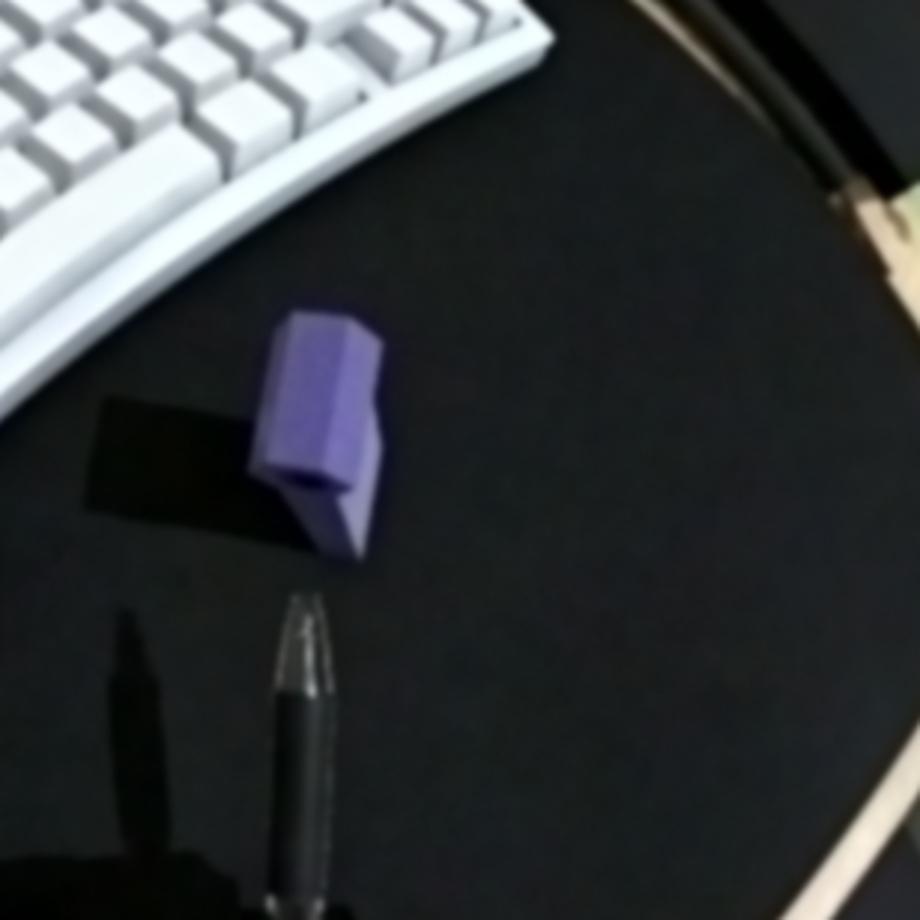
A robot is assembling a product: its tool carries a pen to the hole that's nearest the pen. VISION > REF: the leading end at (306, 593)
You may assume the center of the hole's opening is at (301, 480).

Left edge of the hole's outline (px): (273, 475)
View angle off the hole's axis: 74.2°
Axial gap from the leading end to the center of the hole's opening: 20 mm
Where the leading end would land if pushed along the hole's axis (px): (326, 485)
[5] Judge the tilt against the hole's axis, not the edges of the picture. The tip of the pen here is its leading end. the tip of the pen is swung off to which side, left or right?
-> left
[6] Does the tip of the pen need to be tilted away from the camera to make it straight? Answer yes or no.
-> yes
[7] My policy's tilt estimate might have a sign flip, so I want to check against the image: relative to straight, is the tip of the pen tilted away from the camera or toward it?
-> The tip is tilted toward the camera.
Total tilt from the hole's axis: 15.1°
